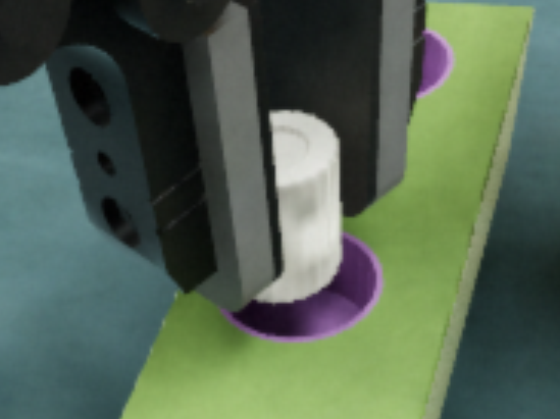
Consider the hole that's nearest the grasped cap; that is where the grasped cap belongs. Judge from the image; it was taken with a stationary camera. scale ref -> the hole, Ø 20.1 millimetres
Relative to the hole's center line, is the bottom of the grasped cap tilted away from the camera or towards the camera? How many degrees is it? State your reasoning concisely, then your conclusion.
If it were straight, the grasped cap would be seen about 48° from end-on
It's seen about 47° from end-on
Its rear end leans 48 - 47 = 1° towards the camera, so its bottom points away from the camera
Answer: 1° away

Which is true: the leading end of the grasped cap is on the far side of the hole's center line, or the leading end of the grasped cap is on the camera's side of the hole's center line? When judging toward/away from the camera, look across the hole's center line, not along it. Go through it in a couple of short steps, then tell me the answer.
Bottom at (281, 262), hole at (297, 281)
Gap along the axis ≈ 2.6 mm
Pushed straight in, it lands at (281, 277)
Its miss has a component of 4.8 px away from the camera
Scale that way ≈ 5.35 px/mm
Offset = 4.8 / 5.35 = 0.9 mm
Answer: far side

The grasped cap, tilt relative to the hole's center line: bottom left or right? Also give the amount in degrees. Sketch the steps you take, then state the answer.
Bottom at (281, 262)
10 mm back along its center line: (279, 201)
If it were straight, that would be at (279, 200)
The difference has a component of 0.6 px left
At about 8.33 px/mm, that's 0.6 / 8.33 = 0.1 mm
Its rear end leans asin(0.1 / 10) = 1° that way, so its bottom points right
Answer: 1° right

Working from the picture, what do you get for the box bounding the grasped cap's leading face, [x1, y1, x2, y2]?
[223, 222, 341, 305]
